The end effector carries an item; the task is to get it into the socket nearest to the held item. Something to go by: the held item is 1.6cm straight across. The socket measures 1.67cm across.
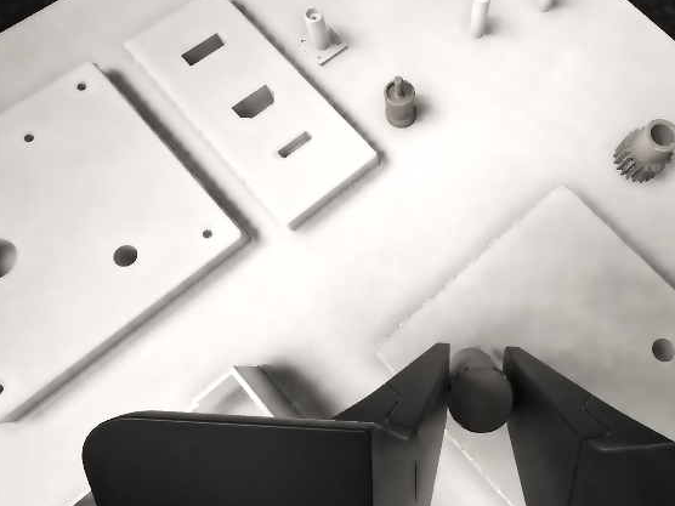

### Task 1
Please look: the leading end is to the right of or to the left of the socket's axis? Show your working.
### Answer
Leading end at (470, 369), socket at (478, 368)
Gap along the axis ≈ 2.9 mm
Pushed straight in, it lands at (469, 369)
Its miss has a component of 8.9 px left
Scale that way ≈ 2.65 px/mm
Offset = 8.9 / 2.65 = 3.4 mm
So: Left
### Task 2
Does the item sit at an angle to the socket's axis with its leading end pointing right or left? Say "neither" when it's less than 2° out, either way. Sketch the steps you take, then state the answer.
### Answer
Leading end at (470, 369)
30 mm back along its center line: (475, 384)
If it were straight, that would be at (483, 368)
The difference has a component of 8.3 px left
At about 3.45 px/mm, that's 8.3 / 3.45 = 2.4 mm
Its rear end leans asin(2.4 / 30) = 5° that way, so its leading end points right
So: Right
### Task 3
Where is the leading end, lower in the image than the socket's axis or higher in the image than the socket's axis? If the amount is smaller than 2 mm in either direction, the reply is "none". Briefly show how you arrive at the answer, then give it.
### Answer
Leading end at (470, 369), socket at (478, 368)
Gap along the axis ≈ 2.9 mm
Pushed straight in, it lands at (469, 369)
Its miss has a component of 0.6 px toward the bottom of the picture
Scale that way ≈ 2.71 px/mm
Offset = 0.6 / 2.71 = 0.2 mm
So: none
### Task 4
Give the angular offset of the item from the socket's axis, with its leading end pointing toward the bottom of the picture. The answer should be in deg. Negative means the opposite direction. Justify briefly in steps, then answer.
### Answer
Leading end at (470, 369)
30 mm back along its center line: (475, 384)
If it were straight, that would be at (483, 368)
The difference has a component of 15.8 px toward the bottom of the picture
At about 3.55 px/mm, that's 15.8 / 3.55 = 4.5 mm
Its rear end leans asin(4.5 / 30) = 9° that way, so its leading end points toward the top of the picture
So: -9
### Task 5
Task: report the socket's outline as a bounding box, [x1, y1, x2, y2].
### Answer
[456, 346, 500, 391]
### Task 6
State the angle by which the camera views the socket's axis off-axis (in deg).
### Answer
9
